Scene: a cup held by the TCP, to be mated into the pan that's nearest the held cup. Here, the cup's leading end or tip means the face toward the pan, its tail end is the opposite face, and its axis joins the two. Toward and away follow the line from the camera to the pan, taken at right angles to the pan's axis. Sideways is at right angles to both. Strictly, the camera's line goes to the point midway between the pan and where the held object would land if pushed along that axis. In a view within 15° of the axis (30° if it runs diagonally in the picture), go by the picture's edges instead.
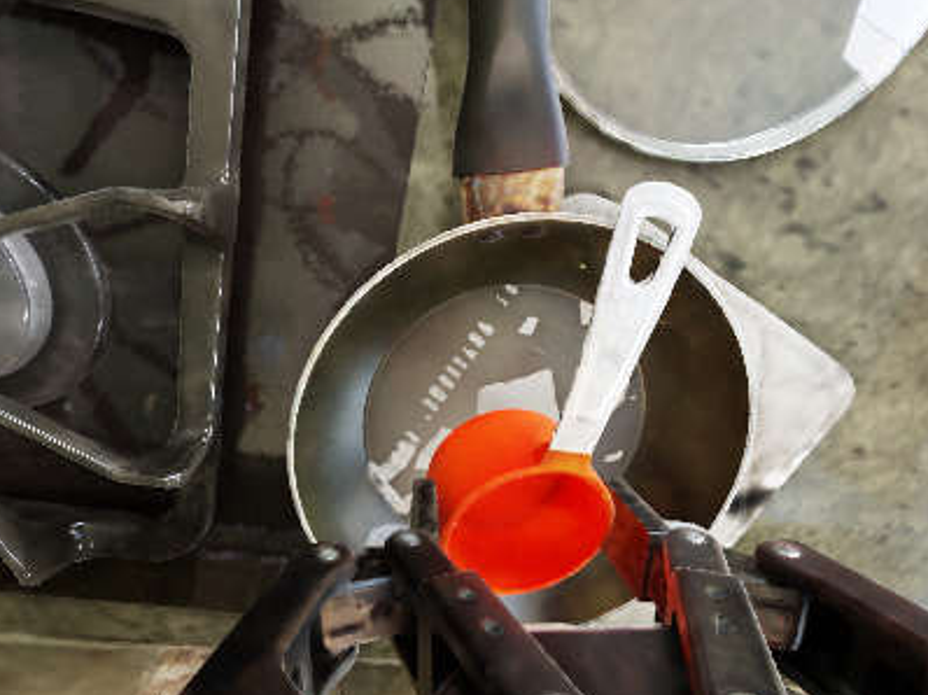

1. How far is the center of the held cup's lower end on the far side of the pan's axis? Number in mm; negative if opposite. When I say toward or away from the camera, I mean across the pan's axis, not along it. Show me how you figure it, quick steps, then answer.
Leading end at (498, 468), pan at (526, 462)
Gap along the axis ≈ 35.9 mm
Pushed straight in, it lands at (479, 427)
Its miss has a component of 52.8 px to the near side
Scale that way ≈ 2.1 px/mm
Offset = 52.8 / 2.1 = 25.1 mm
Answer: -25.1
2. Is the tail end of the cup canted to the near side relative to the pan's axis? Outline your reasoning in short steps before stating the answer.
If it were straight, the cup would be seen about 31° from end-on
It's seen about 43° from end-on
Its tail end leans 43 - 31 = 12° to the far side, so its leading end points to the near side
Answer: No
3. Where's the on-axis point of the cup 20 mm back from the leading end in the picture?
(516, 508)
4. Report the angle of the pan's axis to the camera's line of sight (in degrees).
32 deg
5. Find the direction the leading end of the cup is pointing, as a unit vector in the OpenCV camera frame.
[-0.17, -0.54, 0.82]
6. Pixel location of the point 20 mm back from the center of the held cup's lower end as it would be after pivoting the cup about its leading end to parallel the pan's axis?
(512, 498)
